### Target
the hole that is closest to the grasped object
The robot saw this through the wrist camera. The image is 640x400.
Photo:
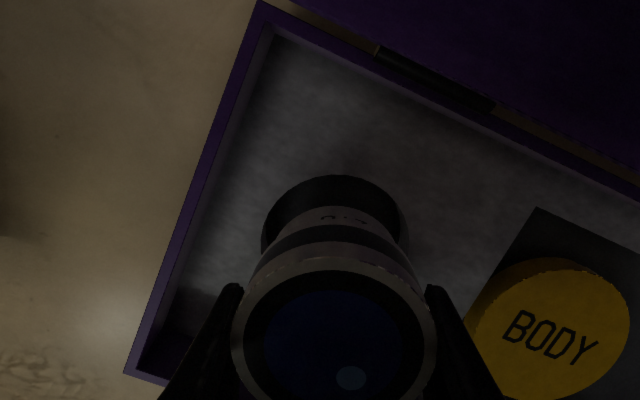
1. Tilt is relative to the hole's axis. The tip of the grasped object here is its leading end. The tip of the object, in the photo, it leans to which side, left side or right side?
right
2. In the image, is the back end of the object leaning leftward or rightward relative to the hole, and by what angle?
Leftward, 4°
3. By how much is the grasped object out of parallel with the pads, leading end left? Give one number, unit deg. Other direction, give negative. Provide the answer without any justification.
0
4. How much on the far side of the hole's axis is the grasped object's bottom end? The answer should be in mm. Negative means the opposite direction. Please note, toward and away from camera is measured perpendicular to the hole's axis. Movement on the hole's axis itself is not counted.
5.6
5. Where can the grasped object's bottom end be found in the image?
(334, 266)
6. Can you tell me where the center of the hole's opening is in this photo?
(335, 247)
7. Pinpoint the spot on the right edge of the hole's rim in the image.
(409, 237)
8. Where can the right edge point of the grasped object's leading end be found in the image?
(399, 260)
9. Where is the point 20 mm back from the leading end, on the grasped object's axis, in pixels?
(333, 295)
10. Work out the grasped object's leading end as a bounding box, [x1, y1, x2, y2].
[270, 205, 399, 321]
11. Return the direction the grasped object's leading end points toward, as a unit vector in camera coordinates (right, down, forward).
[0.05, -0.30, 0.95]
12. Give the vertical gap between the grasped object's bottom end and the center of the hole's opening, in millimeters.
5.1
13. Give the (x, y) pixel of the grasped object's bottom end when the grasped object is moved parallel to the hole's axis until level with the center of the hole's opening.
(333, 260)
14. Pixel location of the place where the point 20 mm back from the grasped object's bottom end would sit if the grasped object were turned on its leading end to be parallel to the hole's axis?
(337, 295)
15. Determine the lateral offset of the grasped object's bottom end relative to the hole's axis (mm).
5.8
